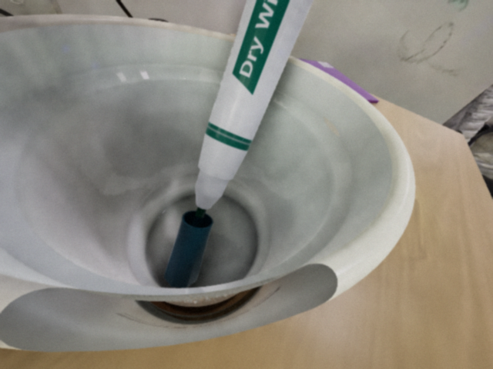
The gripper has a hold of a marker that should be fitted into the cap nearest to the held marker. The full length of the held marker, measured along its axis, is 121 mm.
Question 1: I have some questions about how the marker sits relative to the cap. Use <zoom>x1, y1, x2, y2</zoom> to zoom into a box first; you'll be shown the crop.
<zoom>150, 150, 250, 250</zoom>
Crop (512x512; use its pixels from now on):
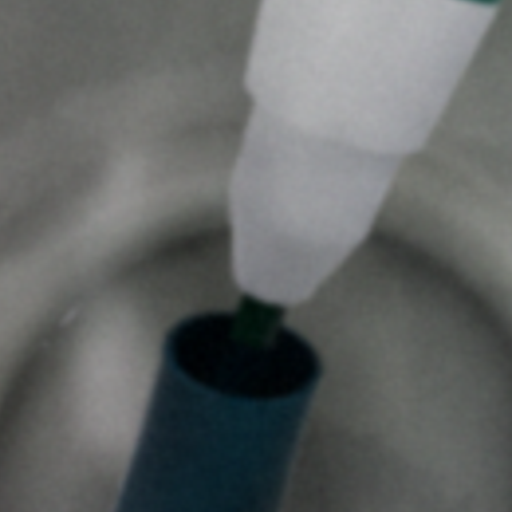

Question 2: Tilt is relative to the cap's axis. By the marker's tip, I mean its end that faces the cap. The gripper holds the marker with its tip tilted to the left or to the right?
The tip is tilted to the left.

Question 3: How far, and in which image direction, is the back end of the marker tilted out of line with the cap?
3° to the right

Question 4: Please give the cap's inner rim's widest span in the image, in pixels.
146 px

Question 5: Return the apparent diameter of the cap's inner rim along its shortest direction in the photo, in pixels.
81 px

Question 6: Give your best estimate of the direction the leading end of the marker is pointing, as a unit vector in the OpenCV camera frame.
[-0.39, 0.87, 0.31]

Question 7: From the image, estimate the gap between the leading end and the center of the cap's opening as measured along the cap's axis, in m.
0.0007 m

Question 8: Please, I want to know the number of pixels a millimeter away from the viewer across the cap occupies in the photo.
6.2

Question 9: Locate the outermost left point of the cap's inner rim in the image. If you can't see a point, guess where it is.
(173, 337)

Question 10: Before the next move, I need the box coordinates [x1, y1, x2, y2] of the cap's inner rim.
[171, 314, 314, 399]

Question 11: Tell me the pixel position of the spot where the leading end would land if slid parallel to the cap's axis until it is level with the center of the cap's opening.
(248, 354)

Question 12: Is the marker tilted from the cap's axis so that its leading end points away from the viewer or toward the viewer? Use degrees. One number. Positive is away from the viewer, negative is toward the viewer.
2

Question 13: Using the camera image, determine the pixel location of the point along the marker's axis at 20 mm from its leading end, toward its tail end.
(322, 157)

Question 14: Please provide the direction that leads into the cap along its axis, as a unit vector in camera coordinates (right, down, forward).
[-0.34, 0.89, 0.30]

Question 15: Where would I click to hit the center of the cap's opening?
(245, 354)

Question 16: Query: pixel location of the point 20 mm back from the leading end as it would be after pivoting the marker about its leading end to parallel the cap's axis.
(310, 150)

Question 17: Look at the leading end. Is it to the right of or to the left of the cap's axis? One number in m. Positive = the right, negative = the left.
0.0002

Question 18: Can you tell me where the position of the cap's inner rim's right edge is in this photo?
(315, 371)

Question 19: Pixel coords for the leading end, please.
(250, 348)

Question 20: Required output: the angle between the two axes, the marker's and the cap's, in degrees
3°
